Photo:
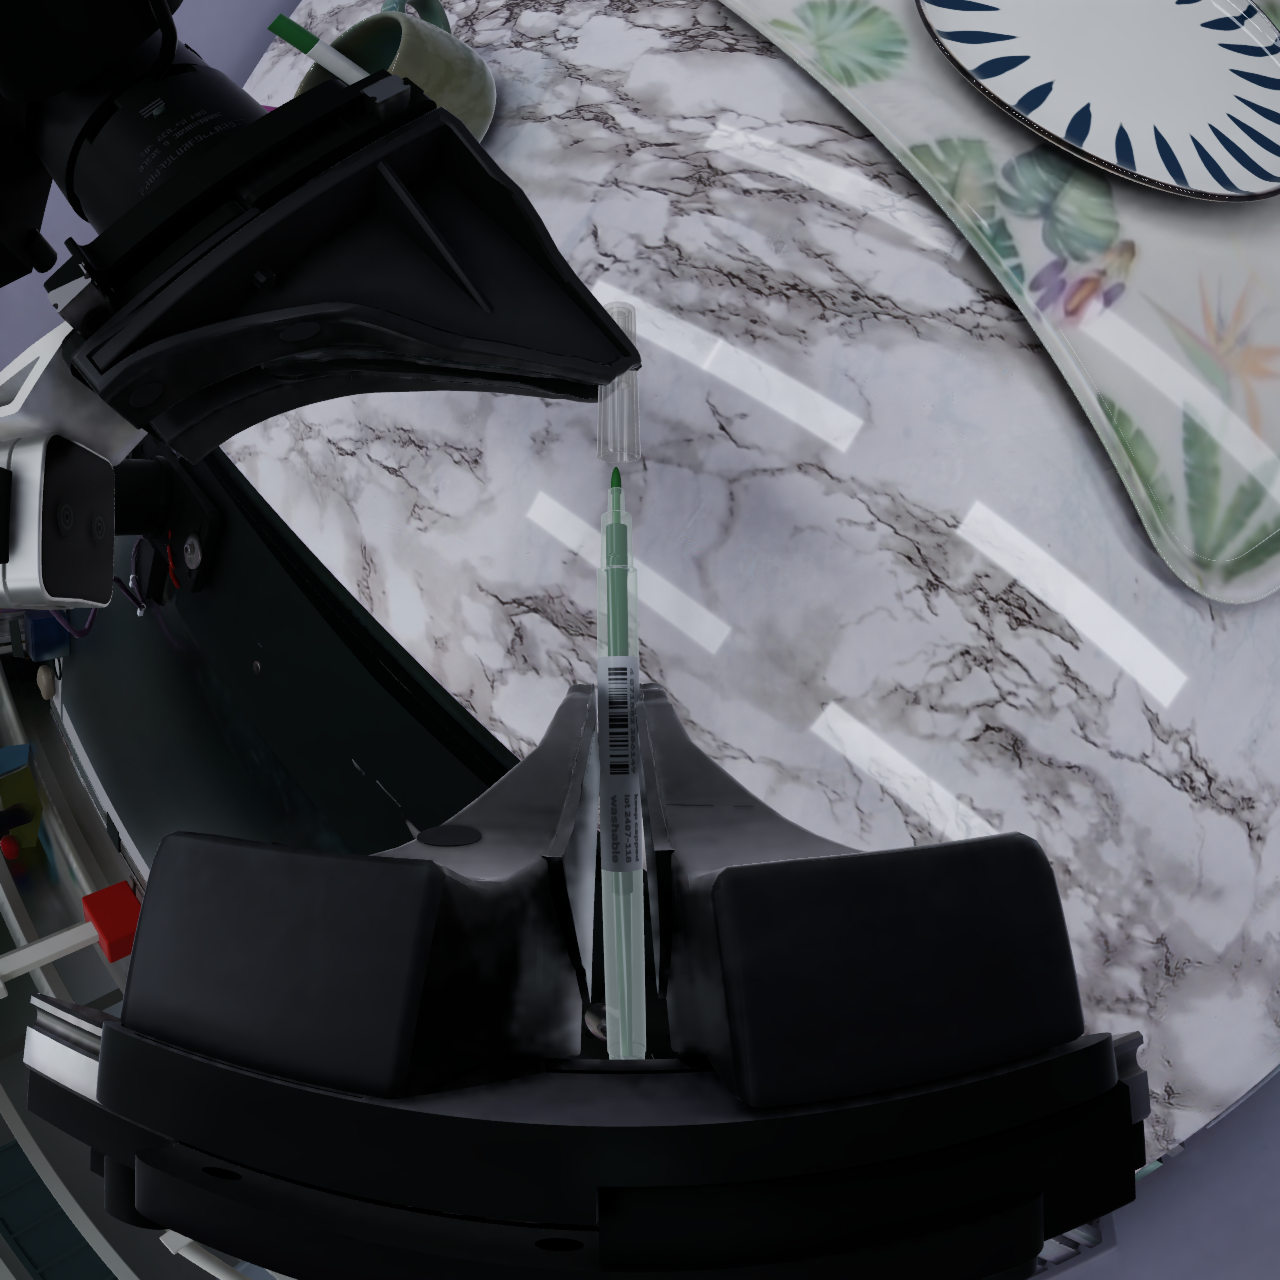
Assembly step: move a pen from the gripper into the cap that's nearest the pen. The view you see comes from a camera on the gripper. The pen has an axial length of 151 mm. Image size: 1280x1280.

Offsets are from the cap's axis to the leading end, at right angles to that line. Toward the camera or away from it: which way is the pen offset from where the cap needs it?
Away
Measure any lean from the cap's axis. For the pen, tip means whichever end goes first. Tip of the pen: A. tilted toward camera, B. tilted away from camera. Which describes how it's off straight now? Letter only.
B
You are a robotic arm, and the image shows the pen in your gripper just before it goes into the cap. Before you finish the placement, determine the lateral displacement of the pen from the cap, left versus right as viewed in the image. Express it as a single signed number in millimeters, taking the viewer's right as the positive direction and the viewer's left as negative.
-0.7 mm
